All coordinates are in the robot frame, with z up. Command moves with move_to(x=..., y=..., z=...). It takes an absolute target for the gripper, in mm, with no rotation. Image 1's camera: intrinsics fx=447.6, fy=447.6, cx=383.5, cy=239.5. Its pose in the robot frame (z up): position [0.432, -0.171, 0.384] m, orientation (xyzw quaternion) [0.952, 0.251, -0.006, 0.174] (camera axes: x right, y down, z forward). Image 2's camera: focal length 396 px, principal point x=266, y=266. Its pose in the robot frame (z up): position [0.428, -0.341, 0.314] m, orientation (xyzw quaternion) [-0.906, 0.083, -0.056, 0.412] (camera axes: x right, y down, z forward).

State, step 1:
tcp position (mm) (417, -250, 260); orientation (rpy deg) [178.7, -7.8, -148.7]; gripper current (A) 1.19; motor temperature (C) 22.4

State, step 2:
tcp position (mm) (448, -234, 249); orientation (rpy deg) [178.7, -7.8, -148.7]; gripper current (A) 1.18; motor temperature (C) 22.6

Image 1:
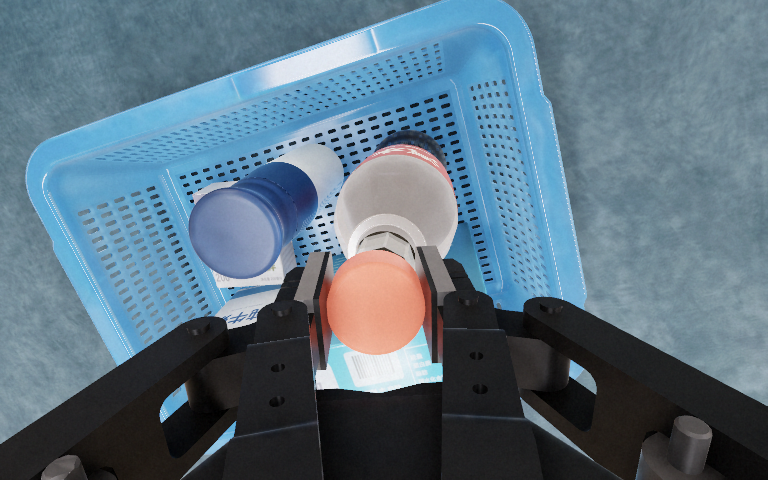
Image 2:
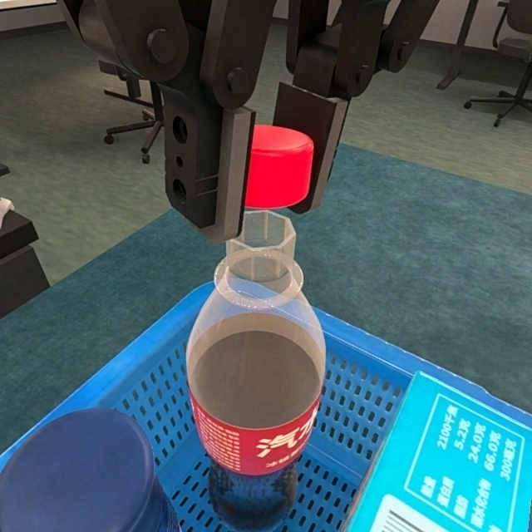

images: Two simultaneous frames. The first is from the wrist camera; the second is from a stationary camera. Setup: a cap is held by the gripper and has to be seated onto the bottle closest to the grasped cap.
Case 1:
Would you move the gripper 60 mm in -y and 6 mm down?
move_to(x=448, y=-294, z=243)
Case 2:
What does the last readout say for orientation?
[178.7, -7.8, -148.7]
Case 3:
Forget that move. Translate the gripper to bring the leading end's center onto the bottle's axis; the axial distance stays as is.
move_to(x=448, y=-234, z=249)
